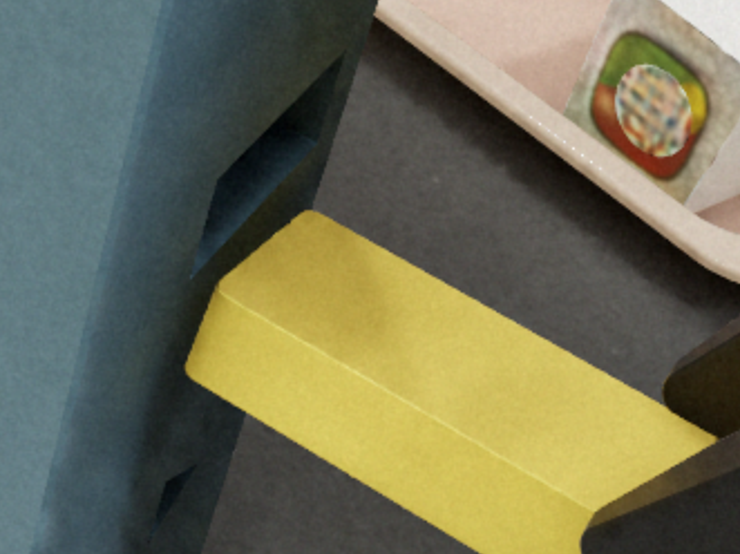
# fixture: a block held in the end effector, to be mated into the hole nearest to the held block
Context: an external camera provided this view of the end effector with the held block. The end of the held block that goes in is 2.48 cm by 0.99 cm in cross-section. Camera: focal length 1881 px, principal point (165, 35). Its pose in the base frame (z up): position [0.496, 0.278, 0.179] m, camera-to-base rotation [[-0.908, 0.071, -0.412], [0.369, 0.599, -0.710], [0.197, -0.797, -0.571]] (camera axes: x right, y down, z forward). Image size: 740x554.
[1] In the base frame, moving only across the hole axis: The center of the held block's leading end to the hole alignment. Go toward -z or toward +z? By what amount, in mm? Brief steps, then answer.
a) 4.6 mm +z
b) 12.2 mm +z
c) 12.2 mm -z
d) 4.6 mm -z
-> Move toward the bottom of the picture ≈ -12.0 mm, along [0.52, 0.40, -0.76]
Move further from the camera ≈ -4.8 mm, along [-0.60, -0.46, -0.65]
z: -12.0 × -0.76 + -4.8 × -0.65 = 12.2 mm
Final answer: b
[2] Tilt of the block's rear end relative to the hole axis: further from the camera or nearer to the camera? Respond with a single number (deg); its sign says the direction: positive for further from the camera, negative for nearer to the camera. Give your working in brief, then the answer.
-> If it were straight, the block would be seen about 77° from end-on
It's seen about 77° from end-on
Its rear end leans 77 - 77 = 0°
Final answer: 0
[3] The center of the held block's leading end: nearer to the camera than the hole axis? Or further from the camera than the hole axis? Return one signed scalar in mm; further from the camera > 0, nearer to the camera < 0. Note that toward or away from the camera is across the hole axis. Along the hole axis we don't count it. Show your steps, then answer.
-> Leading end at (244, 283), hole at (270, 160)
Gap along the axis ≈ 2.4 mm
Pushed straight in, it lands at (224, 272)
Its miss has a component of 11.2 px further from the camera
Scale that way ≈ 2.34 px/mm
Offset = 11.2 / 2.34 = 4.8 mm
Final answer: 4.8
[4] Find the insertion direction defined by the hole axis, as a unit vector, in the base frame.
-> [0.61, -0.79, 0.00]
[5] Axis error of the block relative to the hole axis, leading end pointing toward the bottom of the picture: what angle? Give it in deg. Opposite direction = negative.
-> -1
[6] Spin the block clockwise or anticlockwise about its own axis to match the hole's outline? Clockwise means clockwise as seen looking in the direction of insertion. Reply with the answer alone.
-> anticlockwise
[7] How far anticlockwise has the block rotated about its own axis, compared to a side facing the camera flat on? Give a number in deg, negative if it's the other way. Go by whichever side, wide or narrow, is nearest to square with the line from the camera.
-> 30
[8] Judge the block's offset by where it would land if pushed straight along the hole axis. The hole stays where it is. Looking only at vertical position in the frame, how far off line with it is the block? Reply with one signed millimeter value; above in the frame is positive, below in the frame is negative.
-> -12.0 mm
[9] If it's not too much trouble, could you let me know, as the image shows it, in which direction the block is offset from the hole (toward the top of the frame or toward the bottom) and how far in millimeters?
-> Toward the bottom of the frame, 12.0 mm
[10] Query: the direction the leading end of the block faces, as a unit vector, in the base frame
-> [0.60, -0.80, 0.01]
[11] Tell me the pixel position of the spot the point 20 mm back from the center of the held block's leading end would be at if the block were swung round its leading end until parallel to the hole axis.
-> (421, 381)
